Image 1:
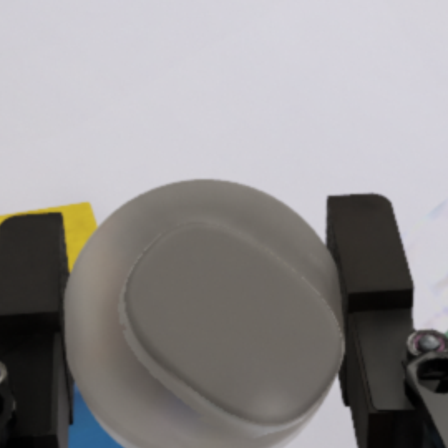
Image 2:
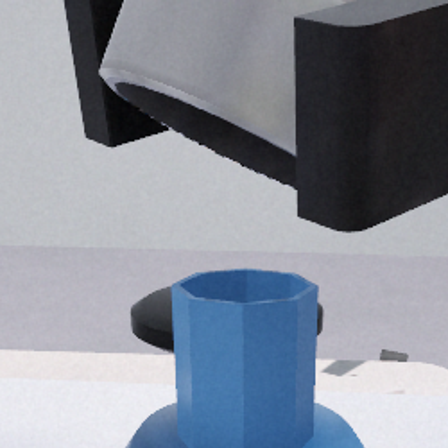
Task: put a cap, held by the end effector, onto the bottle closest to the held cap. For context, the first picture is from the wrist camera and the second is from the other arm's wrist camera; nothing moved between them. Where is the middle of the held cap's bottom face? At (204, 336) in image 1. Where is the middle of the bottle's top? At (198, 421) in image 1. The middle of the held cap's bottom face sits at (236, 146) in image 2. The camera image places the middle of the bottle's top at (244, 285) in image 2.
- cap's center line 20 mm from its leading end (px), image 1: (205, 302)
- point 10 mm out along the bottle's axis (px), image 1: (205, 376)
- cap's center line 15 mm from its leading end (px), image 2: (290, 11)
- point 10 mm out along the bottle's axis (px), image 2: (243, 200)
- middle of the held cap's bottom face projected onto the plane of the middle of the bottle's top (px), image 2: (237, 288)
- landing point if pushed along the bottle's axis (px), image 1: (193, 410)

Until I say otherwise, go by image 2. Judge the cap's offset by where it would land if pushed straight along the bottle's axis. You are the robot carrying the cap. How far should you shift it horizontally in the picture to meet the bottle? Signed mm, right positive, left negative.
+0.8 mm

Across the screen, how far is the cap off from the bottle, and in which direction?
0.8 mm to the left

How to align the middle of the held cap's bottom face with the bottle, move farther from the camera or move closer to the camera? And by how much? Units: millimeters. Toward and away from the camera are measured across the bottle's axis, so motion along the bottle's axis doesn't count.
farther, 1.6 mm

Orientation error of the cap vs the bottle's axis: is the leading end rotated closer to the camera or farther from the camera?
closer

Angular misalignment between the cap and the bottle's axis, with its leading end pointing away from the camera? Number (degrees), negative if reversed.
-14

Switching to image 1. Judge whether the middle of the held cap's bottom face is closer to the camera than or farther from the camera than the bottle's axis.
farther

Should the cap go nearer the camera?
Yes
